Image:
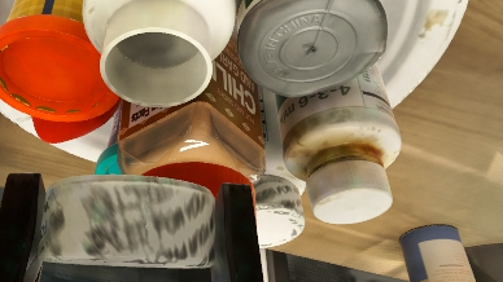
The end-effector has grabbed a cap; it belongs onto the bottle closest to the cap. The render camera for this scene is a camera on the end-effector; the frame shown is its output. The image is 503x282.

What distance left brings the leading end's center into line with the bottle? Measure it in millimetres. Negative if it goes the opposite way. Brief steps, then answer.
Leading end at (132, 189), bottle at (156, 71)
Gap along the axis ≈ 38.1 mm
Pushed straight on, it lands at (141, 71)
Its miss has a component of 15.2 px left
Scale that way ≈ 3.61 px/mm
Offset = 15.2 / 3.61 = 4.2 mm
Answer: -4.2

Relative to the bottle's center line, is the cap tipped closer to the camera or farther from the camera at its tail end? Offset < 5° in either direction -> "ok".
farther

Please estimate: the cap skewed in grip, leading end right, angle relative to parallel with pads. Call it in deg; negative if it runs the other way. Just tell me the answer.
+1
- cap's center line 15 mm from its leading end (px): (128, 254)
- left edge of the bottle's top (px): (99, 67)
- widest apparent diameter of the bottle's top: 113 px
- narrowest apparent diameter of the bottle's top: 80 px
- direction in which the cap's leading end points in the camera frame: [0.04, -0.97, 0.26]
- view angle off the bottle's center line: 46°
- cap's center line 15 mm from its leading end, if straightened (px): (128, 249)
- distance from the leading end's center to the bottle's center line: 4.2 mm
